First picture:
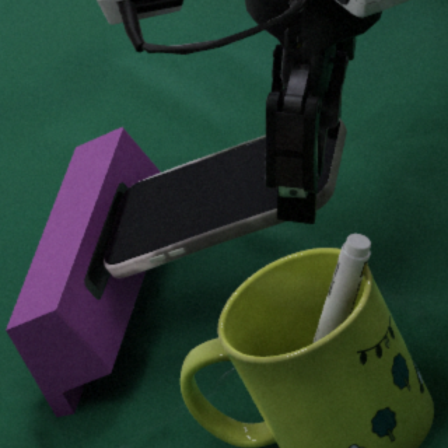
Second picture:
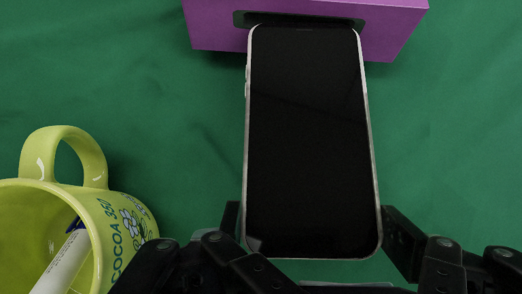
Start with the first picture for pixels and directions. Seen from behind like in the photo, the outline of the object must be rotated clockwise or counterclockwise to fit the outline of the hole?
clockwise
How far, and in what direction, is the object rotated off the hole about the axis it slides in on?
2 degrees counterclockwise
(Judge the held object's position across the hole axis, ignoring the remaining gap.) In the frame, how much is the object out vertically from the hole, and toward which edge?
2.0 mm, toward the top edge
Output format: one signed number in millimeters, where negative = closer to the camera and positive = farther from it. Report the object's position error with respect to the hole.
2.4
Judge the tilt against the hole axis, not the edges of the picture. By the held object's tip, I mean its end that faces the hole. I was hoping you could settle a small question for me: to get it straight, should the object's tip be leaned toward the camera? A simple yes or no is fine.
No
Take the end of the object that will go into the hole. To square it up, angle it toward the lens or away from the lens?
Away from the lens
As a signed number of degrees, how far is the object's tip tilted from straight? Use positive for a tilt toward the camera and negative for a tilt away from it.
+4°
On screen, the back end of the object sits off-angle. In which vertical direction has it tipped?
Down
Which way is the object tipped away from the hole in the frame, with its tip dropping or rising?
rising
